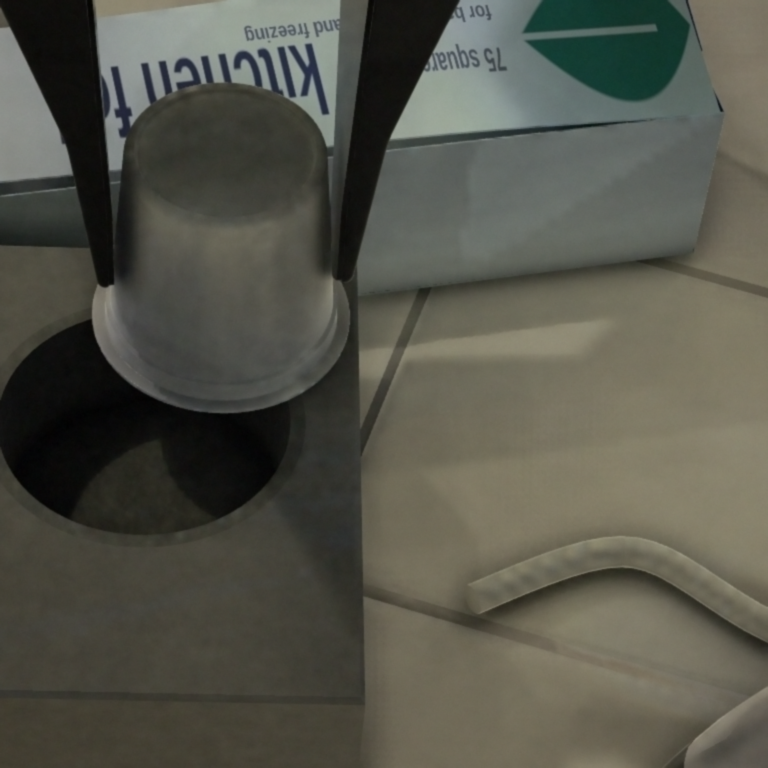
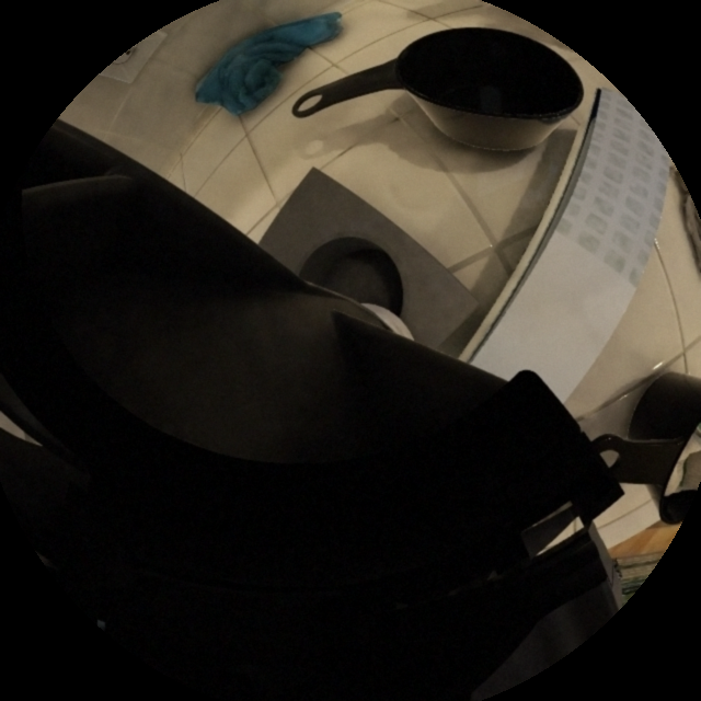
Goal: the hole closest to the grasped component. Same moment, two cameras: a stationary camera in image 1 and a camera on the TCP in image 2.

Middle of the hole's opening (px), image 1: [144, 419]
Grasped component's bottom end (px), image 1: [221, 314]
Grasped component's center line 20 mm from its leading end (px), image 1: [223, 246]
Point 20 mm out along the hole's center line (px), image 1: [144, 350]
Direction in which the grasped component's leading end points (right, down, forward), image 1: [-0.07, 0.64, 0.76]
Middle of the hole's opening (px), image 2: [343, 296]
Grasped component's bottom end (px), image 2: [362, 360]
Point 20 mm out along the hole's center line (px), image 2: [320, 294]
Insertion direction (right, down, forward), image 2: [0.43, -0.15, 0.89]
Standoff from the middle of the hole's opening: 0.6 mm
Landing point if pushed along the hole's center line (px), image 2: [363, 360]
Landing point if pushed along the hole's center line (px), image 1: [221, 316]
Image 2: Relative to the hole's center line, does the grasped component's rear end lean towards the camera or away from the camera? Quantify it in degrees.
1° away
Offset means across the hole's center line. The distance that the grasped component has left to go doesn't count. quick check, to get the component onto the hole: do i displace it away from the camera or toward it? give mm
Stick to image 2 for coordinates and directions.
away from the camera, 4.6 mm
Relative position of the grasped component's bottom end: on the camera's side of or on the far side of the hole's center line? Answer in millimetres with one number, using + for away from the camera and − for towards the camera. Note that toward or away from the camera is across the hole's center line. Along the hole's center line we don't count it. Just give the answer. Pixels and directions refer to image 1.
27.1
